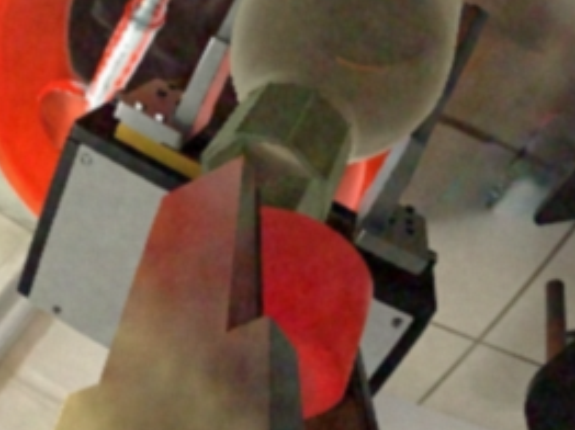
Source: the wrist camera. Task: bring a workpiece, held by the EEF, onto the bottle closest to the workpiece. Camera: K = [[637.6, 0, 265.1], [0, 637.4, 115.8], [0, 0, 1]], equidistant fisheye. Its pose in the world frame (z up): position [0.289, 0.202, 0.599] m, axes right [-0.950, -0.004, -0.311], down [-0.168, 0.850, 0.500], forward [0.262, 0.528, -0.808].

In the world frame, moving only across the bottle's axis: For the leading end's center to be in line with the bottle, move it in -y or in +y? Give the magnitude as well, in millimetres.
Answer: 7.4 mm -y
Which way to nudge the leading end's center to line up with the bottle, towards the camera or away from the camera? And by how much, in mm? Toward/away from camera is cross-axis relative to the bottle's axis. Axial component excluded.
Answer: 4.4 mm towards
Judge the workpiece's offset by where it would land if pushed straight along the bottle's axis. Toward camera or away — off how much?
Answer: 4.4 mm away from the camera.
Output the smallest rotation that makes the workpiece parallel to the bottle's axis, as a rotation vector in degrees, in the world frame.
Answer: [1, -1, 0]
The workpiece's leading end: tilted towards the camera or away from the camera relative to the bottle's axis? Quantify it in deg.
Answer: 0.7 degrees towards
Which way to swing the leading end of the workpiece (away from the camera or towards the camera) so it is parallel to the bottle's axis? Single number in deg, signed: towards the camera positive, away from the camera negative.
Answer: -0.7
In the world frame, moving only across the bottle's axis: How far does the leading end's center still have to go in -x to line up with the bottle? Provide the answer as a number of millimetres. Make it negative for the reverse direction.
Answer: -8.5
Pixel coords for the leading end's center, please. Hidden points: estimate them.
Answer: (287, 269)
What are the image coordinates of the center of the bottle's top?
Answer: (261, 190)
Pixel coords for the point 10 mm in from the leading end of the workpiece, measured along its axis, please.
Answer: (269, 310)
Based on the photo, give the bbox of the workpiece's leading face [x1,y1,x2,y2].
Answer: [208, 201, 372, 327]
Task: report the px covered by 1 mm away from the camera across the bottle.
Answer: 4.0
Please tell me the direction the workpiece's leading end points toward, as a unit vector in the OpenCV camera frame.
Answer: [0.32, -0.51, 0.80]
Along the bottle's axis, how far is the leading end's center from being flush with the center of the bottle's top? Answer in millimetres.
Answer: 11.2 mm
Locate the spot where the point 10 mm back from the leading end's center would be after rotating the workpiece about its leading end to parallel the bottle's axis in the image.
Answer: (270, 310)
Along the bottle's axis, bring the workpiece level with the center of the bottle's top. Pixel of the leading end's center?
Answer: (304, 229)
